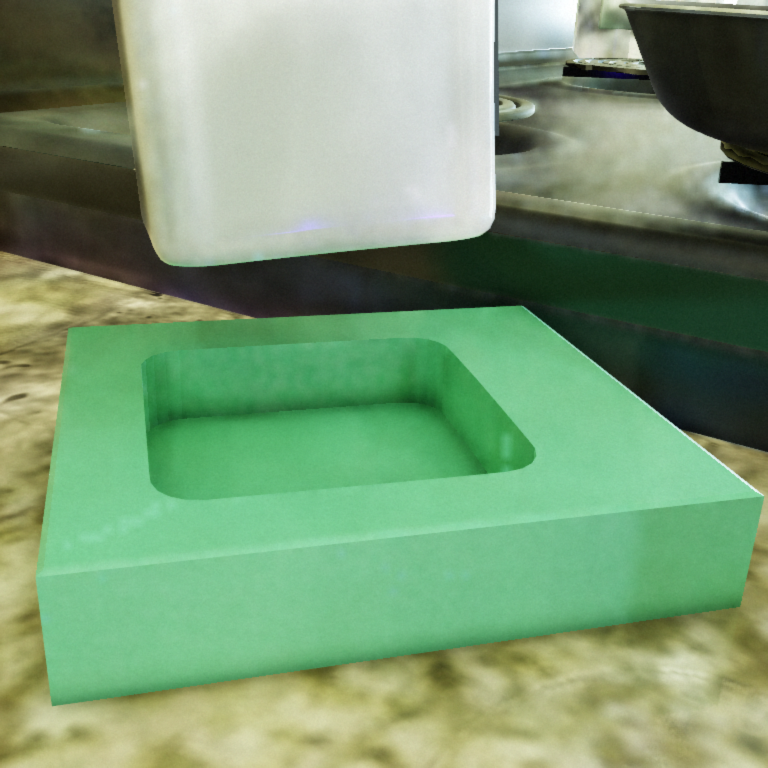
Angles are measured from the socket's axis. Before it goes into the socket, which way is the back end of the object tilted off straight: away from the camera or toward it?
The back end is tilted 6° away from the camera.
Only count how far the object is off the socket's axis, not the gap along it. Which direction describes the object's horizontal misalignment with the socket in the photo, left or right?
Left
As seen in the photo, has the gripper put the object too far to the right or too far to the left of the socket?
It has put it too far to the left.
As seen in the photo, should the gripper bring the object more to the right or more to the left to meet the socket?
It should bring it more to the right.
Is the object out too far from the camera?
Yes
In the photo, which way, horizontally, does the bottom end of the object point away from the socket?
Right
